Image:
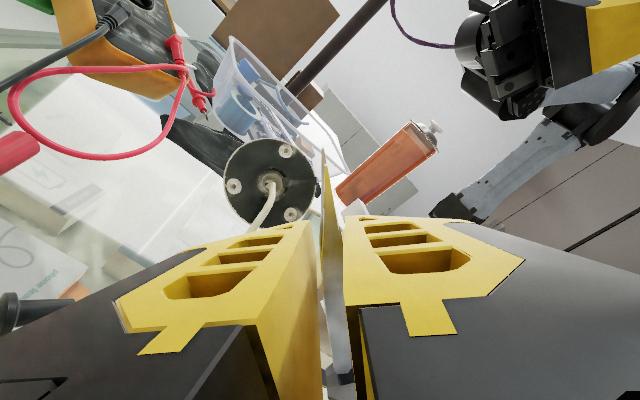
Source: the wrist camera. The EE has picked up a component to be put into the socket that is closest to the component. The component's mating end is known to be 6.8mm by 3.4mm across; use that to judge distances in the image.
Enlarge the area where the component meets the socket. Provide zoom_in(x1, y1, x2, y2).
zoom_in(270, 290, 380, 400)
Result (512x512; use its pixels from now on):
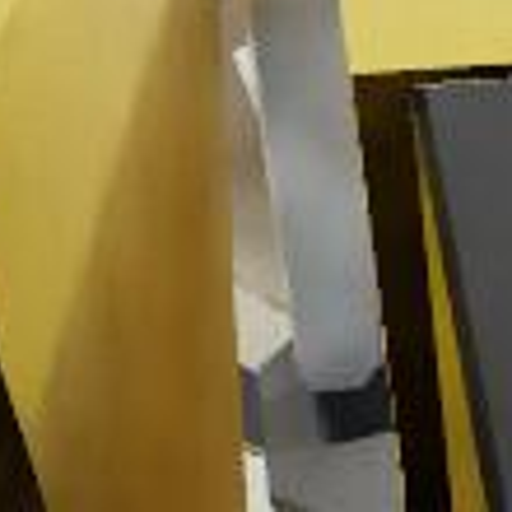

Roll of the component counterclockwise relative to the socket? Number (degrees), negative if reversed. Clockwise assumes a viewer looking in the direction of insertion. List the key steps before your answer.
Across its leading end, its midline runs from (301, 375) to (372, 368)
Matched to the socket, that would run from (302, 376) to (371, 367)
So it's rolled about 2° clockwise
Final answer: -2

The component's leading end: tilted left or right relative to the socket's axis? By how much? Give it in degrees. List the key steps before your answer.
Leading end at (337, 371)
30 mm back along its center line: (313, 124)
If it were straight, that would be at (237, 105)
The difference has a component of 63.9 px right
At about 14.23 px/mm, that's 63.9 / 14.23 = 4.5 mm
Its rear end leans asin(4.5 / 30) = 9° that way, so its leading end points left
Final answer: Left, 9°

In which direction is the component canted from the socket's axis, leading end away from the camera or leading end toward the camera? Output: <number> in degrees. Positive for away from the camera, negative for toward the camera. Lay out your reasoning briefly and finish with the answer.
Leading end at (337, 371)
30 mm back along its center line: (313, 124)
If it were straight, that would be at (237, 105)
The difference has a component of 41.6 px toward the camera
At about 10.72 px/mm, that's 41.6 / 10.72 = 3.9 mm
Its rear end leans asin(3.9 / 30) = 7° that way, so its leading end points away from the camera
Final answer: +7

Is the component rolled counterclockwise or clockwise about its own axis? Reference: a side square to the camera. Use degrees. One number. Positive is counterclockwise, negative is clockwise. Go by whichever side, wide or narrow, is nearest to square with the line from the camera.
+2

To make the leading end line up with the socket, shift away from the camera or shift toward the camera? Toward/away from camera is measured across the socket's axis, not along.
Toward
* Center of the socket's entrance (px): (368, 401)
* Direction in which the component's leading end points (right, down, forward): [0.09, 0.87, 0.48]
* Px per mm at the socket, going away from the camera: 12.1
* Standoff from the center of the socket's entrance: 2.0 mm
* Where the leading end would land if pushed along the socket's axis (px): (342, 388)
